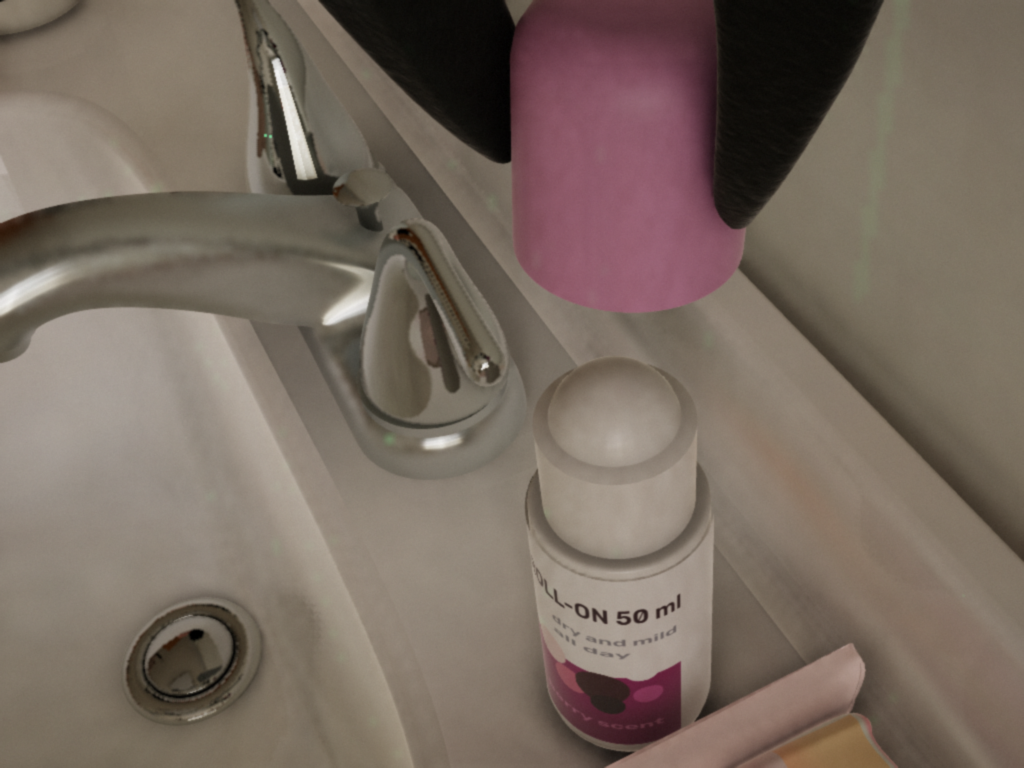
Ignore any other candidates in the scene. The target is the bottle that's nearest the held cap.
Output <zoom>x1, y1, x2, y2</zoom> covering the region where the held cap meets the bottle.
<zoom>350, 0, 860, 510</zoom>
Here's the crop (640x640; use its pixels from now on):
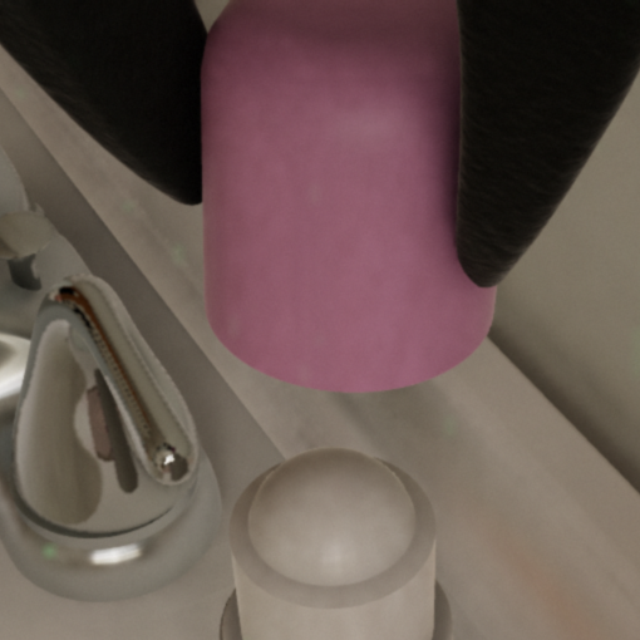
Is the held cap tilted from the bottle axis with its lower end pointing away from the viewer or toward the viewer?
Toward
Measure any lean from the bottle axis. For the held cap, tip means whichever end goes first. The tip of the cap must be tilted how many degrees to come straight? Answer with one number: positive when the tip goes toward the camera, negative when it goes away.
-5°
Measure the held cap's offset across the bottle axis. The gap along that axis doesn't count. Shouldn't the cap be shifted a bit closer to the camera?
Yes
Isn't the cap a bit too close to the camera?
No
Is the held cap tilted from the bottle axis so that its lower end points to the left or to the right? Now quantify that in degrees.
4° left
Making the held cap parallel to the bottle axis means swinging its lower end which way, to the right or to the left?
Right
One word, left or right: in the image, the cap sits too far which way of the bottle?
right
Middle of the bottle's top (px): (329, 474)
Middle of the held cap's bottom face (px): (348, 301)
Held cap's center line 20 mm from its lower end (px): (354, 165)
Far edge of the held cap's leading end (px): (342, 220)
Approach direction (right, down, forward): [0.09, 0.67, 0.74]
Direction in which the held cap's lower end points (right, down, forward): [0.02, 0.73, 0.68]
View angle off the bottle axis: 42°
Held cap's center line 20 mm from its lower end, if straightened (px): (343, 174)
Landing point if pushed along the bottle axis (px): (354, 467)
